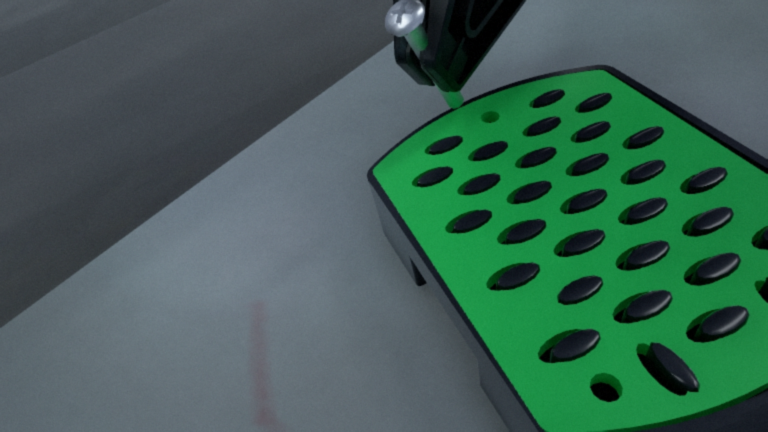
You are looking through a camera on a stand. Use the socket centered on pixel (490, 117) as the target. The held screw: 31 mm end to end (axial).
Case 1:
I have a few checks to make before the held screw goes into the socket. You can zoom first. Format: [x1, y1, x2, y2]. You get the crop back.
[350, 0, 540, 190]
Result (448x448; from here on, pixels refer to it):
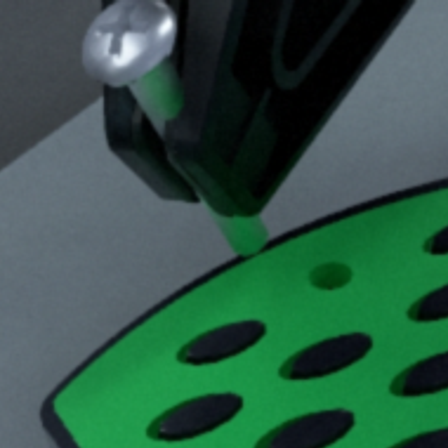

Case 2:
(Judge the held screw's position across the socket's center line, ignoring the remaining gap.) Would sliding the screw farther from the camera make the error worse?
Yes

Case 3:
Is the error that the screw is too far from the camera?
Yes

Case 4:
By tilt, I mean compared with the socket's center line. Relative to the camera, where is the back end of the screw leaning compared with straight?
Toward the camera

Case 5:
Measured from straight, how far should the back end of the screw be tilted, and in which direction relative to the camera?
20°, away from the camera

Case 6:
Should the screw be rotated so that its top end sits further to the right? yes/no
yes
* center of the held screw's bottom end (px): (249, 238)
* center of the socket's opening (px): (330, 275)
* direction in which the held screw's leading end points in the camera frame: [0.43, 0.33, 0.84]
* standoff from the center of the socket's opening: 4.2 mm
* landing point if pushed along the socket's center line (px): (253, 273)
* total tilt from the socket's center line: 25°
